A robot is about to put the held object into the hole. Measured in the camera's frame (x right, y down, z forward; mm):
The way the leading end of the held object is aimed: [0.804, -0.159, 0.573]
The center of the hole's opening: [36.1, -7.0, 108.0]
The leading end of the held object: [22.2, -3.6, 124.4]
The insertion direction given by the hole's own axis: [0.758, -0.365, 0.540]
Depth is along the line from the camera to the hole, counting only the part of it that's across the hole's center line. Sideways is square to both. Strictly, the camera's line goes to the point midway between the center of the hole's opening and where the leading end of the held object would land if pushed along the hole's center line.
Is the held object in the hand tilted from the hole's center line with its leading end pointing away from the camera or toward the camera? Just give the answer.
Away
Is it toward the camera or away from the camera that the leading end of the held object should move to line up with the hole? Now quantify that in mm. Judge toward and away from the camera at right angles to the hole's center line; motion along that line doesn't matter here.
21 mm toward
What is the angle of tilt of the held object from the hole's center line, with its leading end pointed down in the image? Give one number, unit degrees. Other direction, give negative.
+11.5
